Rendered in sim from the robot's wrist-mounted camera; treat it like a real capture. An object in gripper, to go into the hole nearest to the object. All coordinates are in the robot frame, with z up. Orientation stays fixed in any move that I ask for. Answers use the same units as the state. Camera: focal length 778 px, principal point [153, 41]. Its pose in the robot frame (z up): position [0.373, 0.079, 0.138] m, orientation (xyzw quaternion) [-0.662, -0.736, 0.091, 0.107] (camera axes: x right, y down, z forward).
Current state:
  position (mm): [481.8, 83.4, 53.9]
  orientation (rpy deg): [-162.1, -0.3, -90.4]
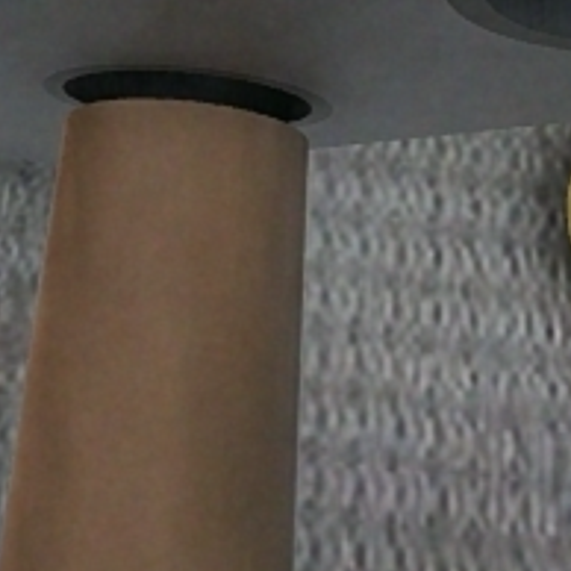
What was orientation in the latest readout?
[-162.1, -0.3, -90.4]
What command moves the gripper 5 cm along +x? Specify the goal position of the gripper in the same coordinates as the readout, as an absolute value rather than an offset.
[531.8, 83.4, 53.9]
